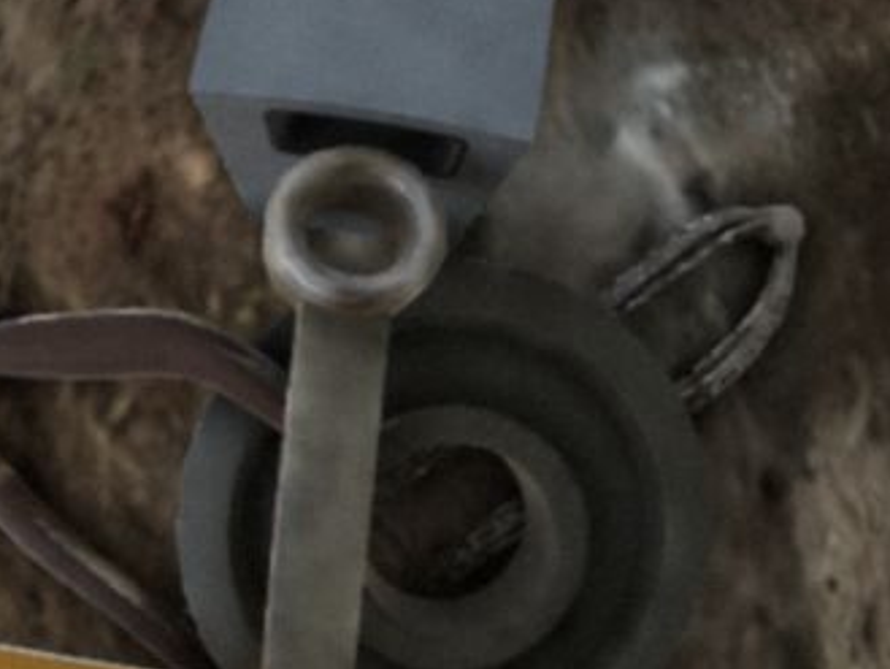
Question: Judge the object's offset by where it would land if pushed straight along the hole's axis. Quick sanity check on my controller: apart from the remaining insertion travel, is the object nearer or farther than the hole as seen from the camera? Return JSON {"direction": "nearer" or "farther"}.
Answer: {"direction": "nearer"}
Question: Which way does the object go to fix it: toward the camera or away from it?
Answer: Away from the camera, 2.5 mm.
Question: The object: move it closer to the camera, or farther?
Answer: Farther
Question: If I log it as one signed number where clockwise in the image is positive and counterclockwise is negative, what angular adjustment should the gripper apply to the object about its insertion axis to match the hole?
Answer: -8°
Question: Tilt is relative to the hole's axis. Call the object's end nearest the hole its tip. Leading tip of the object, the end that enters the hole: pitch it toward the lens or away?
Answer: Toward the lens
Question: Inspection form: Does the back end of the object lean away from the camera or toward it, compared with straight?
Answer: The back end leans 8° toward the camera.
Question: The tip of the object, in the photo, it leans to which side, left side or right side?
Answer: left
